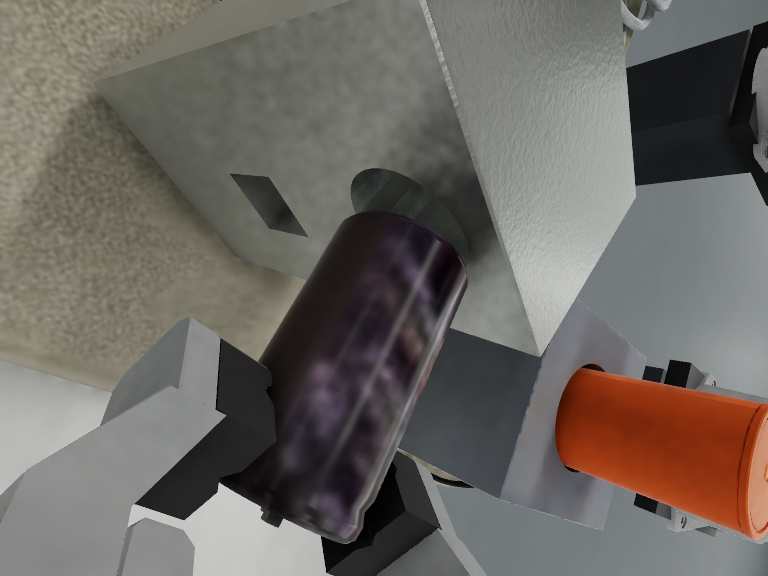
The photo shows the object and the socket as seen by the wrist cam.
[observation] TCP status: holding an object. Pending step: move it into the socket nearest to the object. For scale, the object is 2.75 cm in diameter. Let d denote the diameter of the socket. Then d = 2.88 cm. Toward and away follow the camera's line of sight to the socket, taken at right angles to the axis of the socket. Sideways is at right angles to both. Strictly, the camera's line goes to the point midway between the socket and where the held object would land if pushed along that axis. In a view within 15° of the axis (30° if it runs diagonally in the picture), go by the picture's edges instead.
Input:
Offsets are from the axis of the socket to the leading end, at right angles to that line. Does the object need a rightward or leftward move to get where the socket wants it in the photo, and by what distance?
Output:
Leftward, 3.1 mm
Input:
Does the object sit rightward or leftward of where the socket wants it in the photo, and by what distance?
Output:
Rightward, 3.1 mm
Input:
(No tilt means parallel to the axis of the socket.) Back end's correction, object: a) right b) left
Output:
b
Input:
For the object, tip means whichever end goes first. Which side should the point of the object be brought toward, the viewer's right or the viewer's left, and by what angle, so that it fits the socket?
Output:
The viewer's right, 11°
